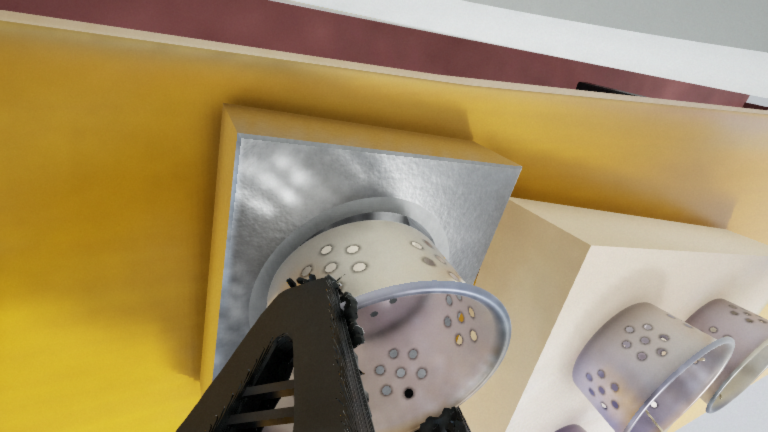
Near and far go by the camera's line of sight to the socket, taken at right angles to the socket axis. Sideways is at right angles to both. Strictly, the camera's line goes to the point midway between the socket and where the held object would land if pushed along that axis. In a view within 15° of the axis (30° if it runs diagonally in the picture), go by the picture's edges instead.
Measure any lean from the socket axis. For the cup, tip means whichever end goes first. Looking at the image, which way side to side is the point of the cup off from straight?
Right
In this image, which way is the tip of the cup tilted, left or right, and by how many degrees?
Right, 10 degrees
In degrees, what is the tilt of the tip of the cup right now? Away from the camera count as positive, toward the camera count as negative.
-2°
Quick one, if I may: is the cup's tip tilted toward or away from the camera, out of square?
Toward
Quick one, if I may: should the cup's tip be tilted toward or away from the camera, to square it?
Away
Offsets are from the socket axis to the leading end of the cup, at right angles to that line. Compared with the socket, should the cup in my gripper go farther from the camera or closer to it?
It should go farther from the camera.
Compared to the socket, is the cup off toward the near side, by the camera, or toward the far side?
Toward the near side, 8.7 mm.
